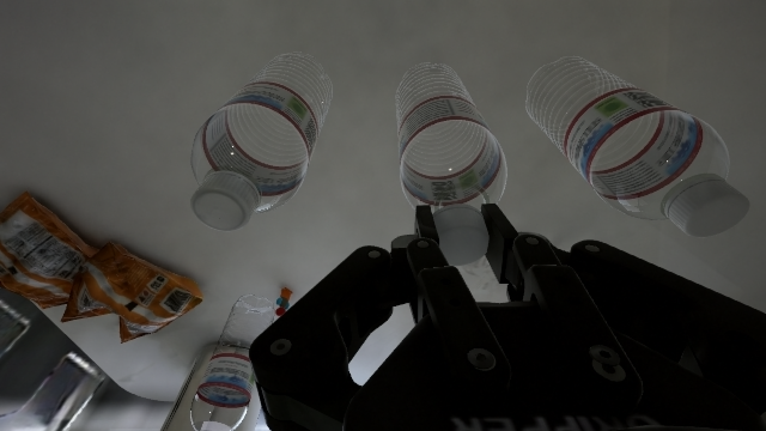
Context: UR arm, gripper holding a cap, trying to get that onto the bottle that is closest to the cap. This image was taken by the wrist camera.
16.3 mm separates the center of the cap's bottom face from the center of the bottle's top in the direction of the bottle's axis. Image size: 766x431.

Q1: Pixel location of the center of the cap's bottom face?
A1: [454, 225]

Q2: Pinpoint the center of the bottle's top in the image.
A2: [462, 207]

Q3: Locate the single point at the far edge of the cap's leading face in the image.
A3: [460, 245]

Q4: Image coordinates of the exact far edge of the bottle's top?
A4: [467, 227]

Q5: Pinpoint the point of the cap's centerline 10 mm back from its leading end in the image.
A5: [458, 240]

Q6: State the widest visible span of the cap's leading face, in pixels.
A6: 58 px

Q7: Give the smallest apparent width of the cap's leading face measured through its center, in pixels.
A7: 41 px

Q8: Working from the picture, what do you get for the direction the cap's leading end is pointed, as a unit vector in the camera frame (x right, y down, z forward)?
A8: [0.00, -0.64, 0.77]

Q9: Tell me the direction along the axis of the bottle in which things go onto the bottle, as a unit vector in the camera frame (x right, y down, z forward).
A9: [0.00, -0.61, 0.79]

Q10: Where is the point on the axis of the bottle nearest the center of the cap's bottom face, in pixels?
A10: [468, 226]

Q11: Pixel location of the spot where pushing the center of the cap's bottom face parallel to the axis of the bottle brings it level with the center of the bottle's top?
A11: [449, 206]

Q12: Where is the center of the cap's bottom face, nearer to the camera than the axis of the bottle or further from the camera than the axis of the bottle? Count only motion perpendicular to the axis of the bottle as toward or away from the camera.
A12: Nearer

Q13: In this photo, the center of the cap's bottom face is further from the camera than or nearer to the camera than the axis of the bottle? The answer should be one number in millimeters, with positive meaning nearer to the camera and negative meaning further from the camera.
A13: 2.8

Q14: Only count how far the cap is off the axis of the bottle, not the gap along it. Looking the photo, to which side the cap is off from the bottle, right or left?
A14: Left

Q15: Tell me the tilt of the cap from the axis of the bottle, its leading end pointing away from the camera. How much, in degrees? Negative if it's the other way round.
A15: -2
